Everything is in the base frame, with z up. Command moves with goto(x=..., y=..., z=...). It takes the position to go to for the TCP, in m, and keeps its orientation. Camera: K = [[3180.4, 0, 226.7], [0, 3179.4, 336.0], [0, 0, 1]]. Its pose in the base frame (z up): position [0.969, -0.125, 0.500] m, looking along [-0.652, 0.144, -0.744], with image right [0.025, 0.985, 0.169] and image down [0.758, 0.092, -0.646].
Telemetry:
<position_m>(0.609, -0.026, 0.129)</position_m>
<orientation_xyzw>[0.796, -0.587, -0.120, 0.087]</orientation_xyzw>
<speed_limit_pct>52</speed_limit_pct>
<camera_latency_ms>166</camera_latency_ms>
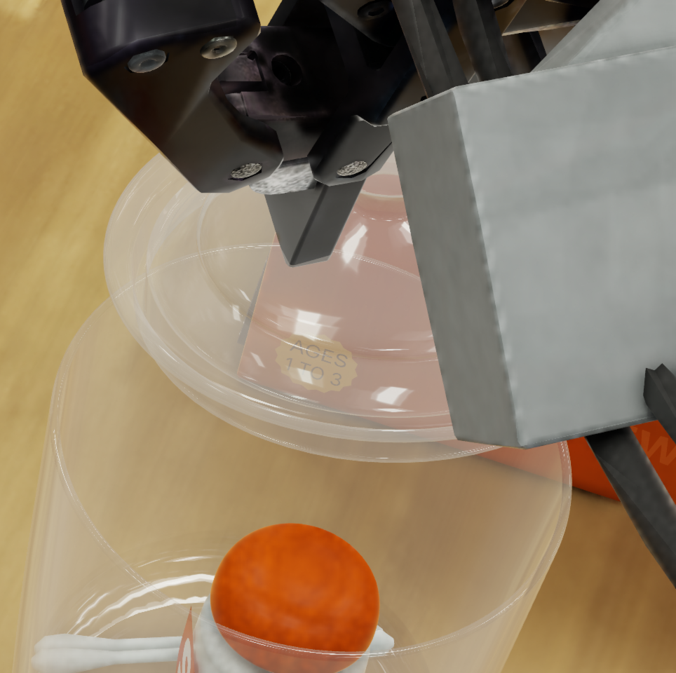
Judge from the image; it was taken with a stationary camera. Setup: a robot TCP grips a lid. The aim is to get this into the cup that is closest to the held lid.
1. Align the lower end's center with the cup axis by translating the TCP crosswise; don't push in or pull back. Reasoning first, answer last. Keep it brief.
Now at (0.609, -0.026, 0.129)
Move by (0.019, -0.010, 0.000)
x: 0.609 + 0.019 = 0.628
y: -0.026 - 0.010 = -0.036
z: 0.129 + 0.000 = 0.129
Final answer: goto(x=0.628, y=-0.036, z=0.129)
